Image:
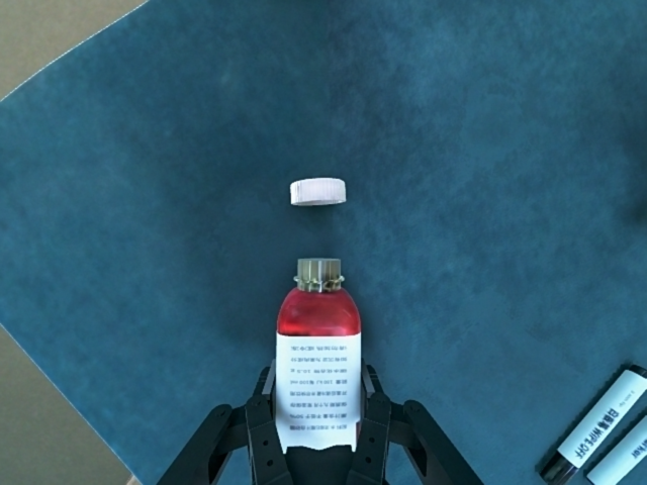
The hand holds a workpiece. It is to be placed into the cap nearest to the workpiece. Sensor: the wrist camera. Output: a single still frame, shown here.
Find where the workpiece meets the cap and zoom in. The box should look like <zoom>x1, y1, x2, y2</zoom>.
<zoom>100, 140, 400, 440</zoom>
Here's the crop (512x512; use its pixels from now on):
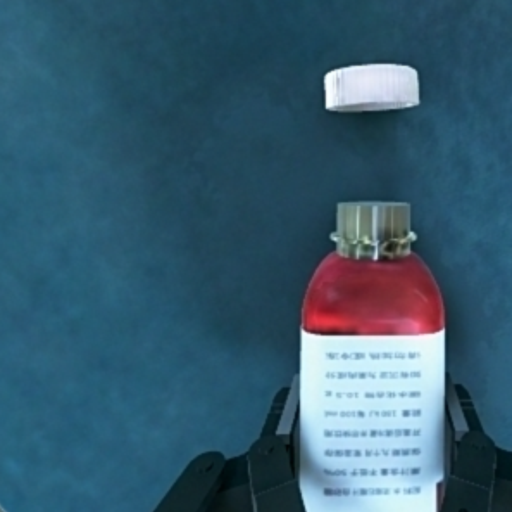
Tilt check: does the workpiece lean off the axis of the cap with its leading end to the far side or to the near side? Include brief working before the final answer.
If it were straight, the workpiece would be seen about 100° from end-on
It's seen about 94° from end-on
Its back end leans 100 - 94 = 6° to the near side, so its leading end points to the far side
=> Far side
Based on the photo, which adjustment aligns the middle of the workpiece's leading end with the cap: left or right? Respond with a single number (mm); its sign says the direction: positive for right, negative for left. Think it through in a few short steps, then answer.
Leading end at (373, 203), cap at (373, 106)
Gap along the axis ≈ 43.0 mm
Pushed straight in, it lands at (367, 108)
Its miss has a component of 5.2 px left
Scale that way ≈ 2.28 px/mm
Offset = 5.2 / 2.28 = 2.3 mm
=> 2.3
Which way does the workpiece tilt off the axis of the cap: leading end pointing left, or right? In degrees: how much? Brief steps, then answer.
Leading end at (373, 203)
50 mm back along its center line: (372, 314)
If it were straight, that would be at (380, 308)
The difference has a component of 7.3 px left
At about 2.17 px/mm, that's 7.3 / 2.17 = 3.4 mm
Its back end leans asin(3.4 / 50) = 4° that way, so its leading end points right
=> Right, 4 degrees
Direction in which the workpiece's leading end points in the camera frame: [0.01, -1.00, 0.02]
